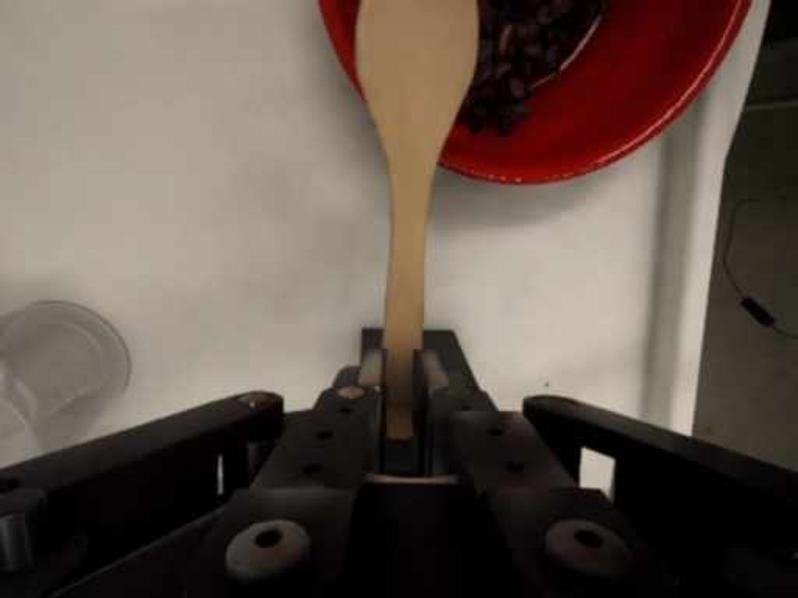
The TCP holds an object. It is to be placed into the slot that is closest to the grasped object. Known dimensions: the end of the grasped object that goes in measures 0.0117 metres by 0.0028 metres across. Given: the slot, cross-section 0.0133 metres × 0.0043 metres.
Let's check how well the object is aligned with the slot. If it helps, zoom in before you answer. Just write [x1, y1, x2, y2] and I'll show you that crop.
[300, 320, 520, 540]
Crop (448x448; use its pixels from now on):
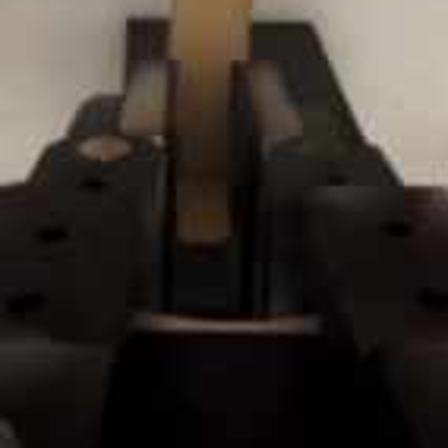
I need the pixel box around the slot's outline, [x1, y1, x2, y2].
[174, 310, 262, 329]
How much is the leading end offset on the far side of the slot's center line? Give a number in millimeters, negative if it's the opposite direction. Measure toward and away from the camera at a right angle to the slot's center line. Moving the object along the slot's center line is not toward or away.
4.7
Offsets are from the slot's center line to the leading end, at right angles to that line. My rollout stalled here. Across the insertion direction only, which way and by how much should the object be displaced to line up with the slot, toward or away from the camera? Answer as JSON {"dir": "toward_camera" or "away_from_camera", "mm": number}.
{"dir": "toward_camera", "mm": 4.7}
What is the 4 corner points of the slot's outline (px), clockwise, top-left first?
(174, 310), (258, 310), (262, 329), (175, 329)
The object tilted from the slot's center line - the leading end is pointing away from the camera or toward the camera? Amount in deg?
Toward, 1 degree
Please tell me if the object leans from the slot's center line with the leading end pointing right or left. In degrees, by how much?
Right, 1 degree
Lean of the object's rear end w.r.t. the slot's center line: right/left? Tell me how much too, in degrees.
Left, 1 degree
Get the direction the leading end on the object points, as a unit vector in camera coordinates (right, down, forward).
[-0.04, 0.95, 0.29]
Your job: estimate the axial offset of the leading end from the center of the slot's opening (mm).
10.6 mm
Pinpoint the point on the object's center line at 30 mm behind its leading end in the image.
(210, 62)
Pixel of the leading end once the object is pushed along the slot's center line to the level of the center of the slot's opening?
(198, 298)
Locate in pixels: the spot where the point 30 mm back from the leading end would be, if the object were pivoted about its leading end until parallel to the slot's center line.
(212, 64)
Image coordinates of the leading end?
(201, 240)
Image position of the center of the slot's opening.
(217, 319)
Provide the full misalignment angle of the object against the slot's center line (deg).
1 degree
